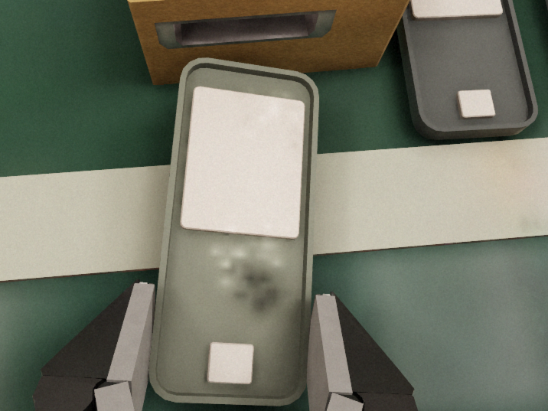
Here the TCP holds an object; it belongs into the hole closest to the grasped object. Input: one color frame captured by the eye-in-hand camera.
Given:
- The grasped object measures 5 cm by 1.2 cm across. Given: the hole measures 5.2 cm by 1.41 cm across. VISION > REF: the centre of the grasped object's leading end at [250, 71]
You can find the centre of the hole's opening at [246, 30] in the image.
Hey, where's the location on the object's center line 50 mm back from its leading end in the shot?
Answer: [240, 204]
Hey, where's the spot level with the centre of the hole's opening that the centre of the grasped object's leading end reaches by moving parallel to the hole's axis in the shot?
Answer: [245, 36]
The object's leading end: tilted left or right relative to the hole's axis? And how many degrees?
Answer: Right, 10°
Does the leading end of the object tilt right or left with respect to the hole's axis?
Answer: Right
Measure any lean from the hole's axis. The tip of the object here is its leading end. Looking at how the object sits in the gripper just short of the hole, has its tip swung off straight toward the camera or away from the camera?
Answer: Its tip has swung 2° toward the camera.
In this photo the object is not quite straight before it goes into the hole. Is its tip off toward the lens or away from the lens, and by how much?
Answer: Toward the lens, 2°
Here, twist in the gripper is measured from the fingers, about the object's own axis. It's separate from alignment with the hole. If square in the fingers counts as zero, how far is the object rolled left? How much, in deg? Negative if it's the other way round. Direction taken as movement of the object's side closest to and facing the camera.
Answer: -7
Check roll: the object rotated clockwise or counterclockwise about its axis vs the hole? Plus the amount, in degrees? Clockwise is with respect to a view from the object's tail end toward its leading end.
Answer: Clockwise, 9°
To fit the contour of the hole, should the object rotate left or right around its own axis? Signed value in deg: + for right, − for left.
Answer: -9
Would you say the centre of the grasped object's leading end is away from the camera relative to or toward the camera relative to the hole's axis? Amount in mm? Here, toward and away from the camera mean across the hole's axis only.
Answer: Away, 4 mm
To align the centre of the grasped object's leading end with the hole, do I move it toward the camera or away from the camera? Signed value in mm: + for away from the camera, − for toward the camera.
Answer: -4
